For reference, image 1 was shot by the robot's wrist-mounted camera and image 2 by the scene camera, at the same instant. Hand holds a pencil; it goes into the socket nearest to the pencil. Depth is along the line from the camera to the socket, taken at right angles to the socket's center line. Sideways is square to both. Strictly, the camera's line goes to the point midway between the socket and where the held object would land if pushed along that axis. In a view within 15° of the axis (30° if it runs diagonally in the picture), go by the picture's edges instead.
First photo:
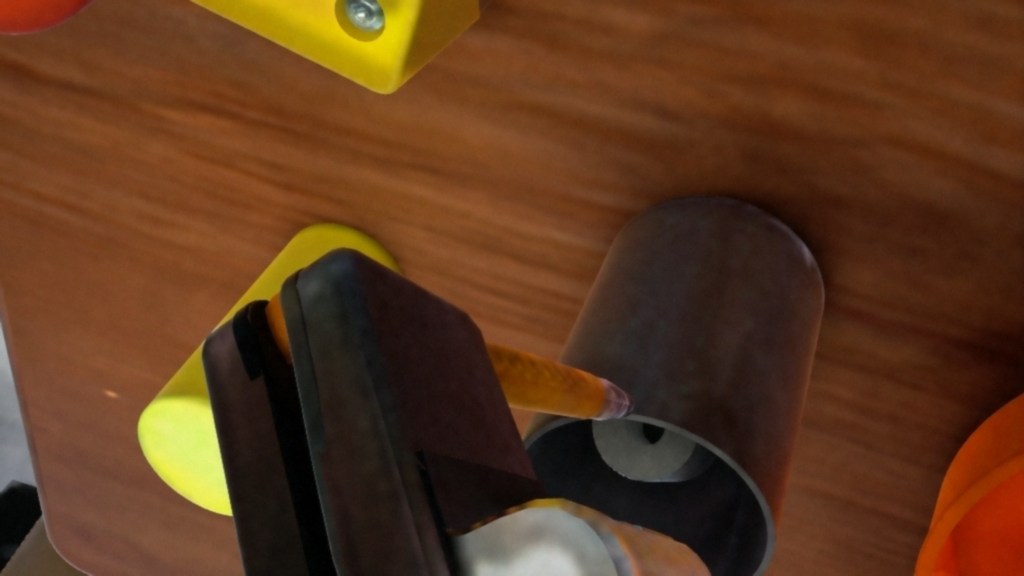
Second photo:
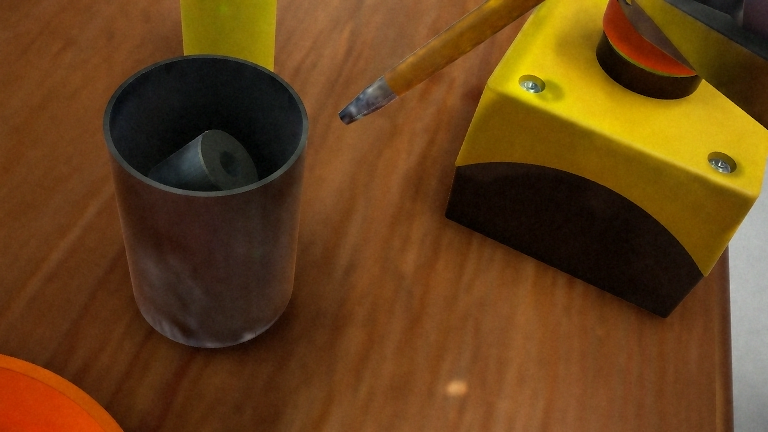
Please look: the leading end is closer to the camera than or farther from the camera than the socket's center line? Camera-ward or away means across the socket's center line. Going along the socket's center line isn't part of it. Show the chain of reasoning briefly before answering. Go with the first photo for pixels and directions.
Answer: The first photo: leading end at [623, 404], socket at [644, 424]
The second photo: leading end at [343, 118], socket at [230, 164]
Let g be the gap along the axis, d the offset away from the first photo's camera, and s the offset downward in the first photo
s ≈ -2.2 mm
In the first photo it looks 3.3 mm out along the axis: 0.28 g + 0.96 d + 0.02 s = 3.3
In the second photo it looks 24.8 mm out along the axis: 0.84 g + 0.48 d - 0.27 s = 24.8
Solving: g = 32.2 mm, d = -5.9 mm
Answer: Closer
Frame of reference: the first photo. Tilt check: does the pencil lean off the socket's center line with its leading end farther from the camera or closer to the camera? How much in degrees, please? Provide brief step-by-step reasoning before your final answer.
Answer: If it were straight, the pencil would be seen about 18° from end-on
It's seen about 23° from end-on
Its rear end leans 23 - 18 = 5° farther from the camera, so its leading end points closer to the camera
Answer: Closer, 5°
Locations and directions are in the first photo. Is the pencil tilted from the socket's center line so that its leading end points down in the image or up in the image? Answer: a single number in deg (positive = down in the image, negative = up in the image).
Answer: +1
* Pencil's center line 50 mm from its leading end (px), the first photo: [429, 359]
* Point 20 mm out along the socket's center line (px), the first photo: [607, 417]
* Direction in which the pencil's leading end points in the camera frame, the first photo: [0.47, 0.18, 0.87]
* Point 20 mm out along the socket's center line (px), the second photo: [294, 122]
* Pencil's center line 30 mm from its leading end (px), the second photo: [462, 37]
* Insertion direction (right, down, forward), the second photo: [-0.80, 0.43, 0.43]
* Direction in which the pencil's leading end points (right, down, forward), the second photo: [-0.80, 0.49, 0.35]
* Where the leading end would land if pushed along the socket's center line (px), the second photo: [234, 187]
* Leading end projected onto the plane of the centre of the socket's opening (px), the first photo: [682, 417]
